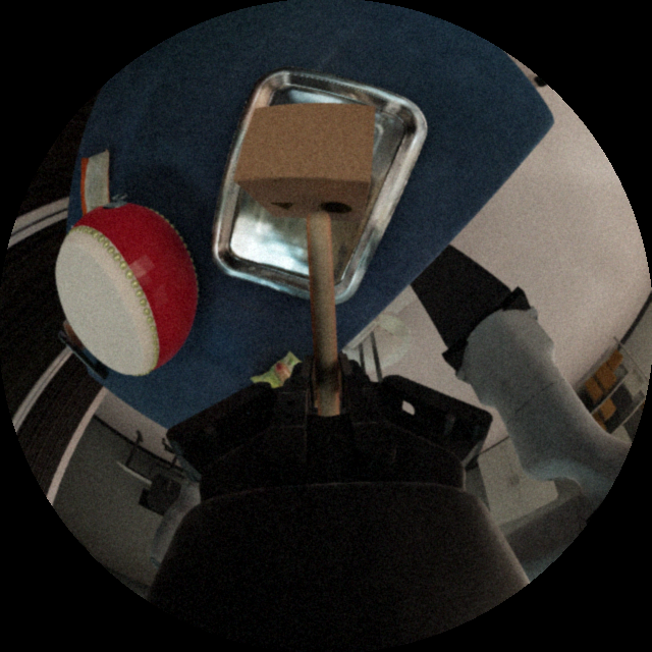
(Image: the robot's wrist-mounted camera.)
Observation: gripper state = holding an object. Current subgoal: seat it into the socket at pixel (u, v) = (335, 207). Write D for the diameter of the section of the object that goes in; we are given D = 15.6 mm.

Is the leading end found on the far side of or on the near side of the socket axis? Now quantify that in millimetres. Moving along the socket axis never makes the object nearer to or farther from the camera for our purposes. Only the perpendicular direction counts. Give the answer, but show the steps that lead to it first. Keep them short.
Leading end at [317, 211], socket at [335, 207]
Gap along the axis ≈ 7.0 mm
Pushed straight in, it lands at [319, 202]
Its miss has a component of 3.5 px to the near side
Scale that way ≈ 0.5 px/mm
Offset = 3.5 / 0.5 = 7.0 mm
So: near side, 7.0 mm
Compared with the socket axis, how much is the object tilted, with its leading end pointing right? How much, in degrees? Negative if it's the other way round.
-10
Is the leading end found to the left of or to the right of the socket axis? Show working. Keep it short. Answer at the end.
Leading end at [317, 211], socket at [335, 207]
Gap along the axis ≈ 7.0 mm
Pushed straight in, it lands at [319, 202]
Its miss has a component of 17.2 px left
Scale that way ≈ 1.5 px/mm
Offset = 17.2 / 1.5 = 11.5 mm
So: left
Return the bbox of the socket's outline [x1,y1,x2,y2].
[320, 202, 351, 212]
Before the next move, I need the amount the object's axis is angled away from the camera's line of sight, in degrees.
70°
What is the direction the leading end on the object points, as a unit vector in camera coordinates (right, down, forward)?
[-0.05, -0.99, -0.16]
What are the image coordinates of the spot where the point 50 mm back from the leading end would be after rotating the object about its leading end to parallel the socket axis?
[308, 286]
